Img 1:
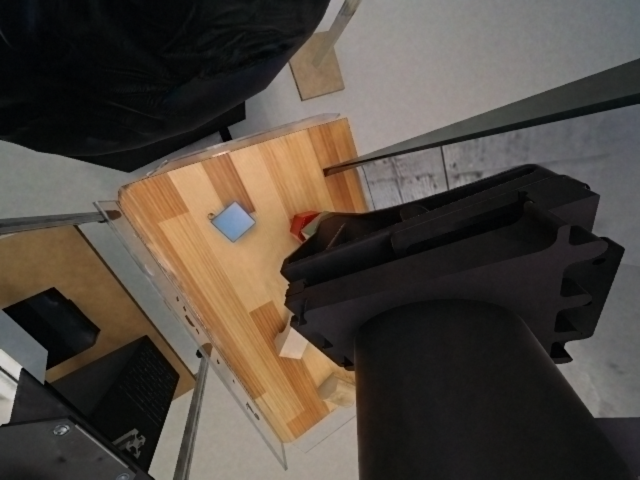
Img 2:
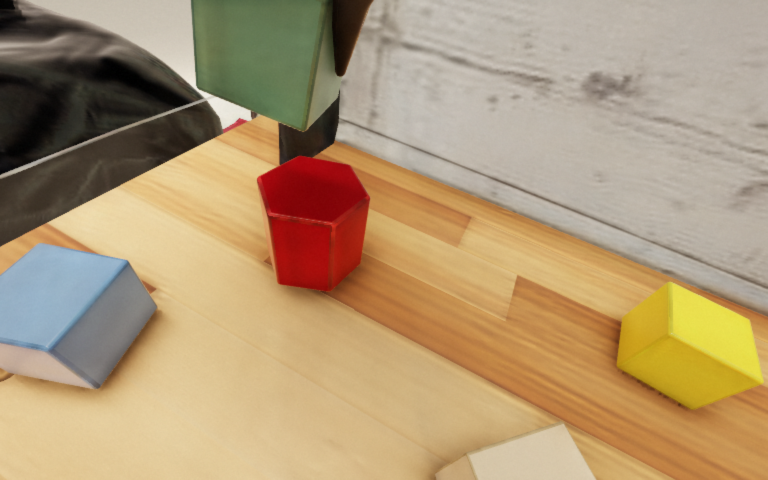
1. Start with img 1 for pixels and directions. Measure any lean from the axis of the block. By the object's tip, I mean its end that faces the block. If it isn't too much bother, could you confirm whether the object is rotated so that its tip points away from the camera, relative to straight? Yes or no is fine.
No
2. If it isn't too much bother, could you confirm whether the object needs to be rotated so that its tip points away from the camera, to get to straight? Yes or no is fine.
Yes
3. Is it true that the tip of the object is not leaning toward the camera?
No
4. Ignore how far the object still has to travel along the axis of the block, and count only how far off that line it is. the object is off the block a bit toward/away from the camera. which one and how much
toward, 10.7 mm
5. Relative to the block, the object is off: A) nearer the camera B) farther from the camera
A
